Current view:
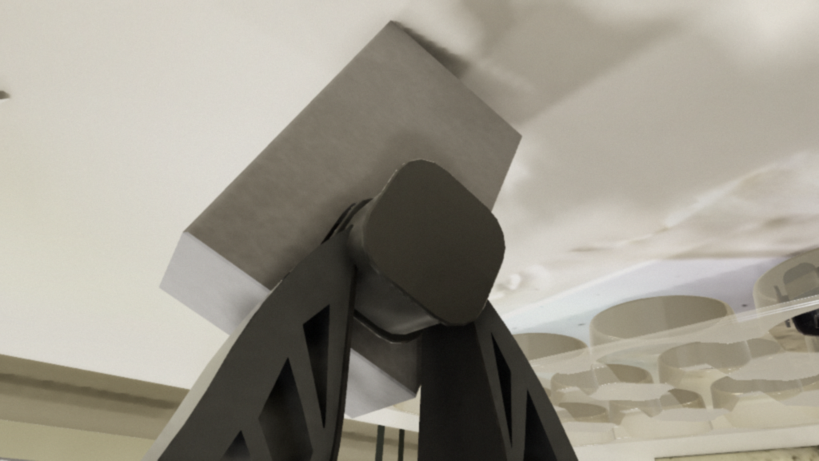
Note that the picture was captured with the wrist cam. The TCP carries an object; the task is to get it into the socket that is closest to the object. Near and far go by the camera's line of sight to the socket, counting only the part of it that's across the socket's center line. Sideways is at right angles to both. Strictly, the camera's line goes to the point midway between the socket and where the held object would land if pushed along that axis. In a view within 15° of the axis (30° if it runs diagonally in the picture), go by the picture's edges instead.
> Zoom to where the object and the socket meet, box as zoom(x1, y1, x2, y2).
zoom(120, 120, 460, 460)
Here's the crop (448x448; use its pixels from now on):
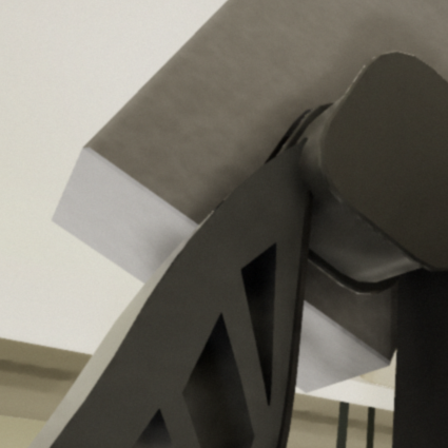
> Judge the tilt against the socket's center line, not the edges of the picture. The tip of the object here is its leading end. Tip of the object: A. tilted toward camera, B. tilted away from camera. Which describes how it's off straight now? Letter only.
B
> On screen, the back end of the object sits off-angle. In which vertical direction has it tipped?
Down
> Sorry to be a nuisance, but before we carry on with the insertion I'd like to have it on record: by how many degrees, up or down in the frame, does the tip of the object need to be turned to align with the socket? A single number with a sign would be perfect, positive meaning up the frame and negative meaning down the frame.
-4°
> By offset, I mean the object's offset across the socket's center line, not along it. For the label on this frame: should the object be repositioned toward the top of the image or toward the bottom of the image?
Top
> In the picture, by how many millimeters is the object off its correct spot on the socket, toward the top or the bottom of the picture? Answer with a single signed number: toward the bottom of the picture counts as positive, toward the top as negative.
+1.4 mm
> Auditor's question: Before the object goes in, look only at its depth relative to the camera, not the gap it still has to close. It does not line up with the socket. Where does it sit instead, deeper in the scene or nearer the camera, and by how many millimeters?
Nearer the camera, 11.0 mm
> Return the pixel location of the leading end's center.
(348, 197)
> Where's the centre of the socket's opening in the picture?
(344, 190)
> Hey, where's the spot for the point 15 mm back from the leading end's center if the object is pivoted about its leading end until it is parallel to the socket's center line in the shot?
(398, 159)
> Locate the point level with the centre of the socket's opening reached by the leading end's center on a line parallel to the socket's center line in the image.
(309, 226)
